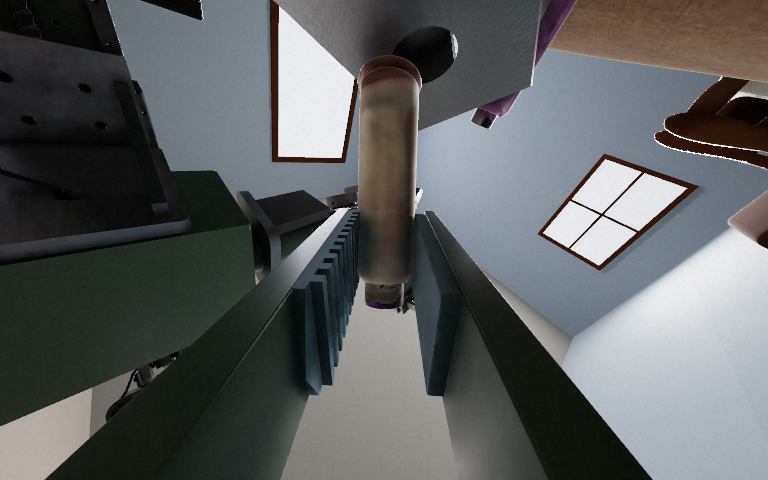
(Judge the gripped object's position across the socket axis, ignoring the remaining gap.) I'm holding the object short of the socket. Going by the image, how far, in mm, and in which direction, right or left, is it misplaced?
13.0 mm, left
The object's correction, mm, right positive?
13.0 mm
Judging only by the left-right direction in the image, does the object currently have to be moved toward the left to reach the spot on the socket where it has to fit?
No
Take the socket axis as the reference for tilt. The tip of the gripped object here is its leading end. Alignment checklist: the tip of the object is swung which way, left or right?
right
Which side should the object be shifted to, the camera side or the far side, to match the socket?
The far side, 4.6 mm.
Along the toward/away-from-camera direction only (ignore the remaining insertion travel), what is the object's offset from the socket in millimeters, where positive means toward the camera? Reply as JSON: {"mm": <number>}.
{"mm": 4.6}
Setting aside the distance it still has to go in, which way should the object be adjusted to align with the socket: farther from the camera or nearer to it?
Farther
